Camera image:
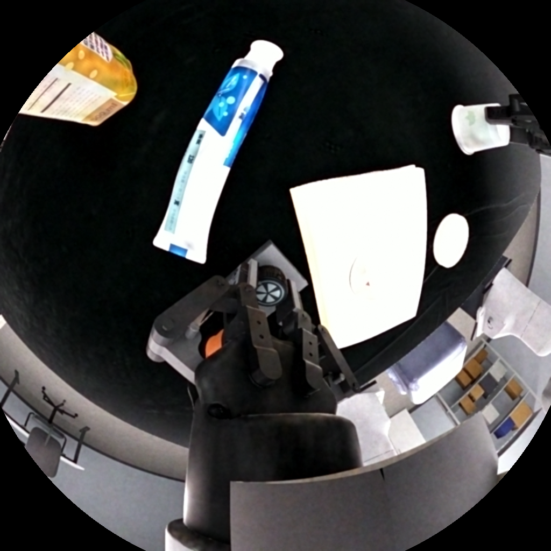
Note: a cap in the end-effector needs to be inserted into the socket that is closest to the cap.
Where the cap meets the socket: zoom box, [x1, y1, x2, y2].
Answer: [210, 220, 310, 320]
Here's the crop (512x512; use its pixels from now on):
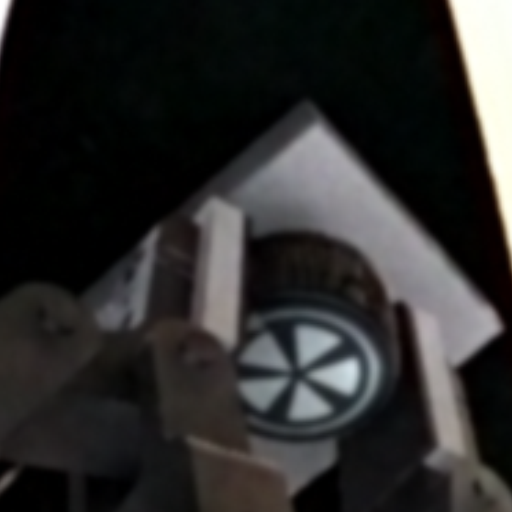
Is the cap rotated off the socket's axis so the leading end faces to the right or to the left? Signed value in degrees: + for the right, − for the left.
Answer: 9
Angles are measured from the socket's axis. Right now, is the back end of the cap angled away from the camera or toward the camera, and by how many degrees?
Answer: Away from the camera, 7 degrees
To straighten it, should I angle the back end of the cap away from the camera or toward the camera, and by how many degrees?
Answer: Toward the camera, 7 degrees
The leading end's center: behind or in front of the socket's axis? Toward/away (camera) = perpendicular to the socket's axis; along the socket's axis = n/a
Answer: In front
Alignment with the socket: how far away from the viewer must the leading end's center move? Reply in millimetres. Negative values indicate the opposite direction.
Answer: 10.0
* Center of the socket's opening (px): [291, 321]
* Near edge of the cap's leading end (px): [273, 233]
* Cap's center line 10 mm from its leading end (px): [297, 349]
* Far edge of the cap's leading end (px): [317, 382]
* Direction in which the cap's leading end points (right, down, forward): [-0.04, -0.57, 0.82]
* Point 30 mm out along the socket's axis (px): [315, 410]
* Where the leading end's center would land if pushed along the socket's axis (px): [285, 272]
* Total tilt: 11°
